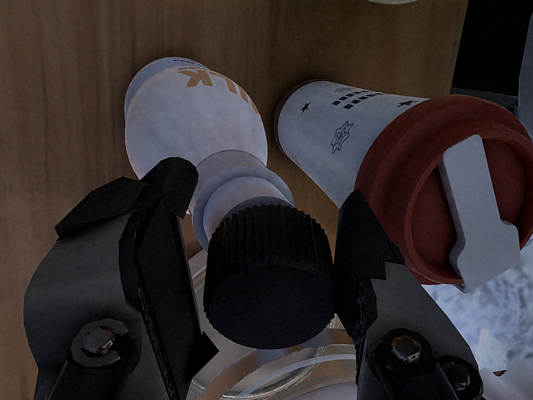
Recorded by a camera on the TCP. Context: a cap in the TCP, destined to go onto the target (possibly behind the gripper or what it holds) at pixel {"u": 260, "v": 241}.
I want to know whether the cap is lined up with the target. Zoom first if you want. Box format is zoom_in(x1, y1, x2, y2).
zoom_in(180, 170, 390, 380)
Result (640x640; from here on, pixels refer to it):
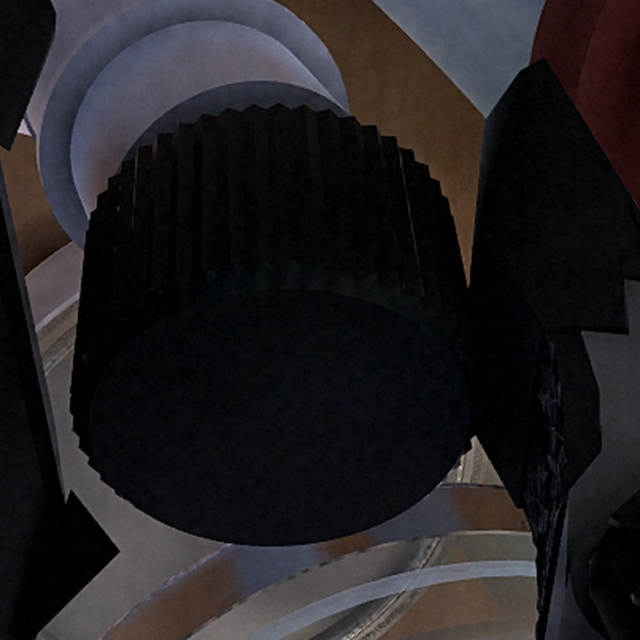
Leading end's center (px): (270, 250)
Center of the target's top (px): (246, 217)
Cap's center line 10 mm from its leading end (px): (275, 335)
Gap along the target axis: 7 mm
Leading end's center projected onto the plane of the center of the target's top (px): (248, 216)
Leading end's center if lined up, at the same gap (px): (268, 251)
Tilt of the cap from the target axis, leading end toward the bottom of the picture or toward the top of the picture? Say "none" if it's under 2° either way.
Up
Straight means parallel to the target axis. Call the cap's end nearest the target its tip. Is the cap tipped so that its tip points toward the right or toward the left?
Its tip points toward the right.
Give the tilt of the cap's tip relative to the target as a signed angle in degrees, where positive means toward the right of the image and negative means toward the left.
+14°
